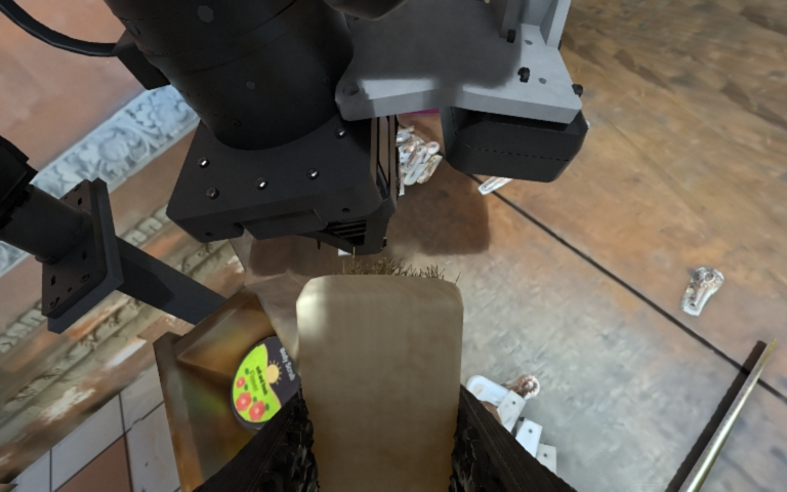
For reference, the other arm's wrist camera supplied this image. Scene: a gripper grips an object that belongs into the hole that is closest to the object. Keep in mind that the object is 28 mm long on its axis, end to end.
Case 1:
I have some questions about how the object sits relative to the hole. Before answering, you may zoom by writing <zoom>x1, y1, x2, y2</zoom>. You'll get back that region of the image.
<zoom>290, 200, 400, 310</zoom>
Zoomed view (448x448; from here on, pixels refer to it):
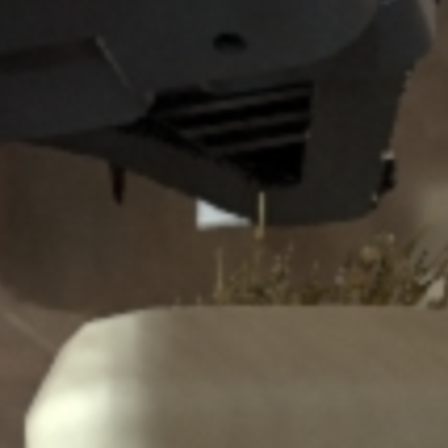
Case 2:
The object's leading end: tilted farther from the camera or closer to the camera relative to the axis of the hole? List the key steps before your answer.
Leading end at (198, 201)
10 mm back along its center line: (266, 188)
If it were straight, that would be at (263, 185)
The difference has a component of 2.5 px farther from the camera
At about 2.78 px/mm, that's 2.5 / 2.78 = 0.9 mm
Its back end leans asin(0.9 / 10) = 5° that way, so its leading end points closer to the camera
Final answer: closer
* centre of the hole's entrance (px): (116, 155)
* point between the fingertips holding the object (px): (323, 176)
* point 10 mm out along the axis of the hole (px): (179, 138)
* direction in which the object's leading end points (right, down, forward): [-0.96, 0.19, 0.20]
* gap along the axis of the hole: 10.3 mm
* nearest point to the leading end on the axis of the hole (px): (182, 137)
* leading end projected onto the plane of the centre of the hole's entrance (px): (132, 218)
